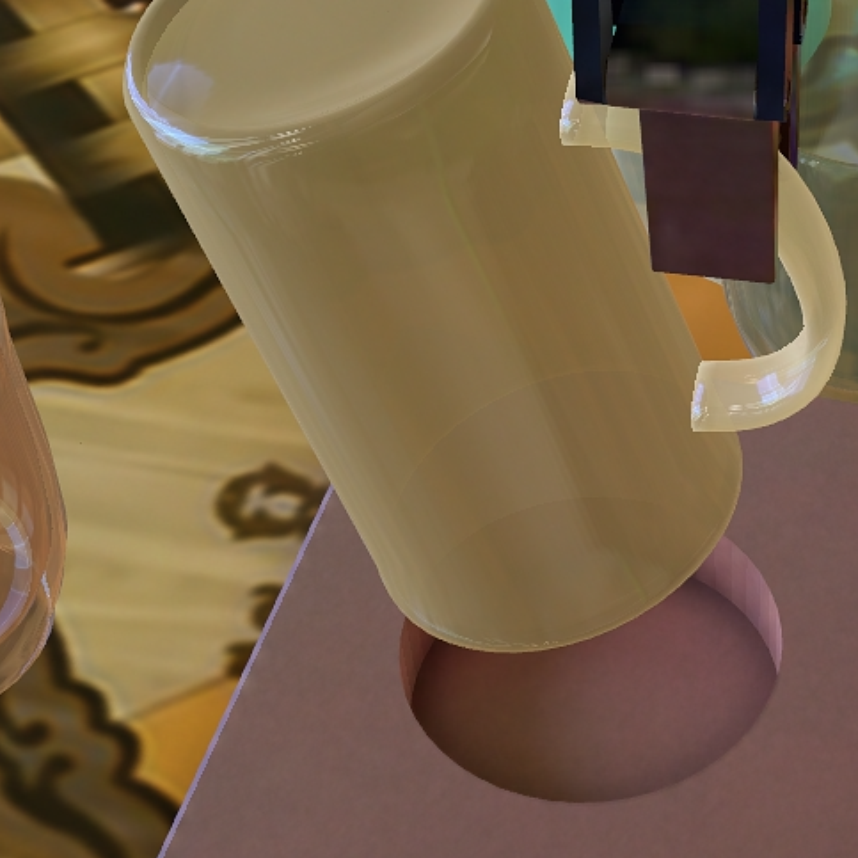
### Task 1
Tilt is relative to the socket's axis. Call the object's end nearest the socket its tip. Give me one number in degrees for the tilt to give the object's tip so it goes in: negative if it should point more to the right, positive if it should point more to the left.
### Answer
+15°
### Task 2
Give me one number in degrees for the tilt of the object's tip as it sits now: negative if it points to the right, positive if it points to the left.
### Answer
-15°
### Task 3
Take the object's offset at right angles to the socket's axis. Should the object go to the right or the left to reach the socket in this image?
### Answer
The right
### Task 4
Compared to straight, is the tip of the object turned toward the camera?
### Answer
Yes
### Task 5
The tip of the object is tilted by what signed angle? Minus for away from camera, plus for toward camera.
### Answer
+4°
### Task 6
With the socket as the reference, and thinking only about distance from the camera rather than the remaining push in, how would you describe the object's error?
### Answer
Further from the camera than the target
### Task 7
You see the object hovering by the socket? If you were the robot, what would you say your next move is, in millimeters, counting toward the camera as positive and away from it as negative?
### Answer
+14.7 mm
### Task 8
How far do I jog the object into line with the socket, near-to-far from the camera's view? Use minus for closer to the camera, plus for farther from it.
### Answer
-14.7 mm
